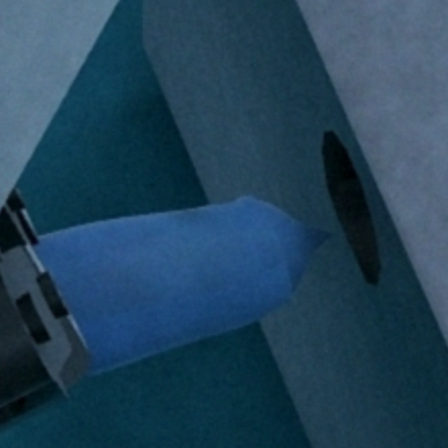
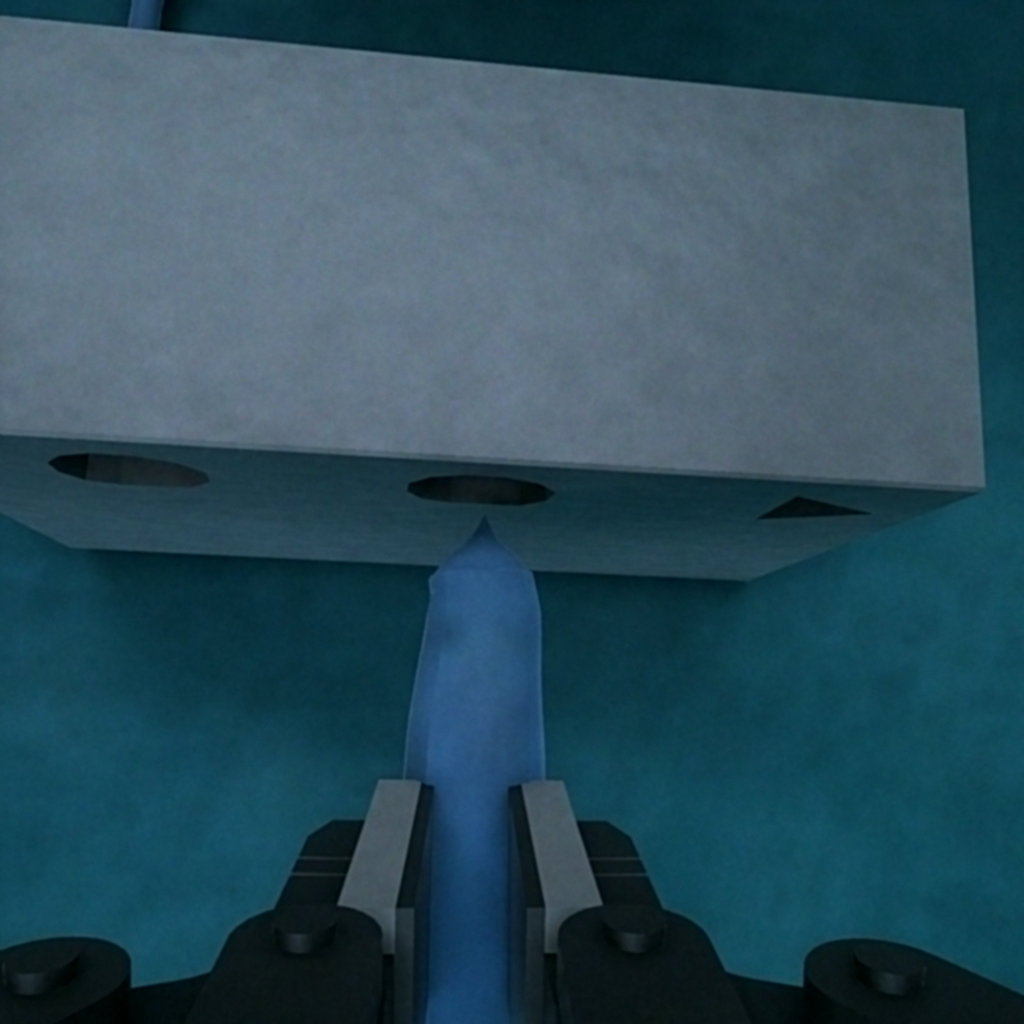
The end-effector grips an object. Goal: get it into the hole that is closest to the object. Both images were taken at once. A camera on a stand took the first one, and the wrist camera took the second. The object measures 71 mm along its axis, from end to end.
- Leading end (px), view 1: [334, 233]
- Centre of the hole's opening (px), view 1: [351, 209]
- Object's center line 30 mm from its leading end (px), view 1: [88, 299]
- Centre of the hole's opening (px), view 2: [480, 492]
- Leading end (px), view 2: [484, 513]
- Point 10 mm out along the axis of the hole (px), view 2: [477, 569]
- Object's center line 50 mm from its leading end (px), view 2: [467, 921]
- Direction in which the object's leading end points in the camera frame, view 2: [0.04, -0.97, 0.25]
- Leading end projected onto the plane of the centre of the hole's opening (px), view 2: [485, 496]
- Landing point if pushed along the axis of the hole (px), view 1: [352, 227]
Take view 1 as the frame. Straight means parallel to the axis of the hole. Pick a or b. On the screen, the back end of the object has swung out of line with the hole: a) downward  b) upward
b
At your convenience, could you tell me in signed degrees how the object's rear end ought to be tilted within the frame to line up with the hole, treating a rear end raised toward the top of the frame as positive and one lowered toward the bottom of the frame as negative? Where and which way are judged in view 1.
-2°
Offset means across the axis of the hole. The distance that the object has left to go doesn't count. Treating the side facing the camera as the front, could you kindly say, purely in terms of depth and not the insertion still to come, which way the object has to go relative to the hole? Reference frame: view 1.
Toward the front
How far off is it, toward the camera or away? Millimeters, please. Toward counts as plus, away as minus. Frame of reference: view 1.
-2.0 mm
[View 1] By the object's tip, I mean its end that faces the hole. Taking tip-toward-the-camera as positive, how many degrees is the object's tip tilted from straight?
-2 degrees
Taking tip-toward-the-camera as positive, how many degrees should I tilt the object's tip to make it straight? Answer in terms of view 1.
2 degrees
